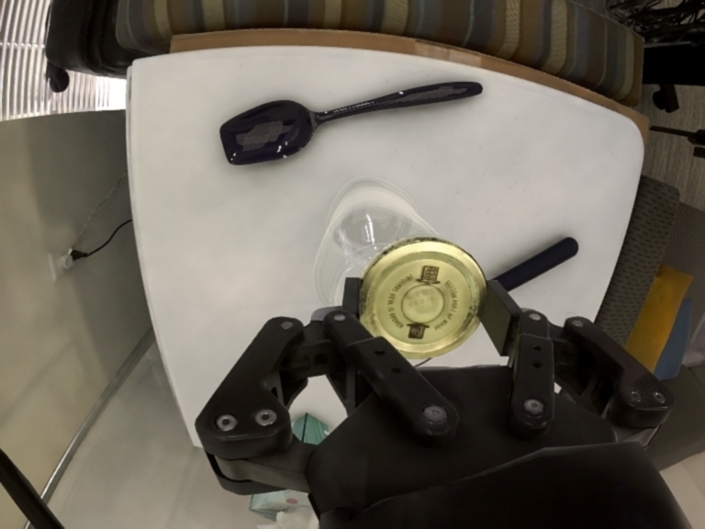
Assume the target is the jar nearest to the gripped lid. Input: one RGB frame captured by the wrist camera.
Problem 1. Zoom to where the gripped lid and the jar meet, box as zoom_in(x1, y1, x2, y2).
zoom_in(320, 110, 600, 390)
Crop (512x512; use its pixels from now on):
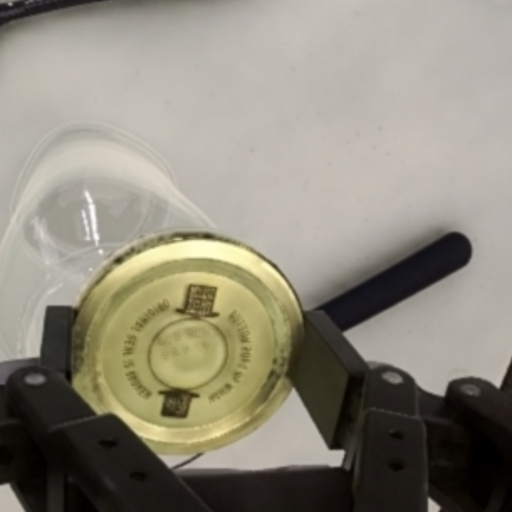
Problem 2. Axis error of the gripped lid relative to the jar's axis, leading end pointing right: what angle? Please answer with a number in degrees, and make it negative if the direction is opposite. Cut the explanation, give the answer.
0.6
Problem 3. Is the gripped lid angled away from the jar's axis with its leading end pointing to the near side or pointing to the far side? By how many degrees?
far side, 3.3°
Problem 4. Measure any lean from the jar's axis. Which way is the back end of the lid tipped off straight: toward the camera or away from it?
The back end is tipped toward the camera.
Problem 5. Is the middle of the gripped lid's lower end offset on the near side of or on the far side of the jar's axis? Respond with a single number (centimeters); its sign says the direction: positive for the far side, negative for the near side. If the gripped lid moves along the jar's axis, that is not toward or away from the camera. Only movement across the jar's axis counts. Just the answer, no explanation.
-0.46
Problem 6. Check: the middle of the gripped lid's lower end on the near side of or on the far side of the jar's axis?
near side
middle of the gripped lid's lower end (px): (183, 339)
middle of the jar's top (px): (119, 357)
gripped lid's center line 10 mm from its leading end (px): (189, 355)
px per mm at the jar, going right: 3.4
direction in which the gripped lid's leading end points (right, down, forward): [0.03, -0.36, 0.93]
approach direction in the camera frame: [0.00, -0.40, 0.91]
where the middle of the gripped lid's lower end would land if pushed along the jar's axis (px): (179, 328)
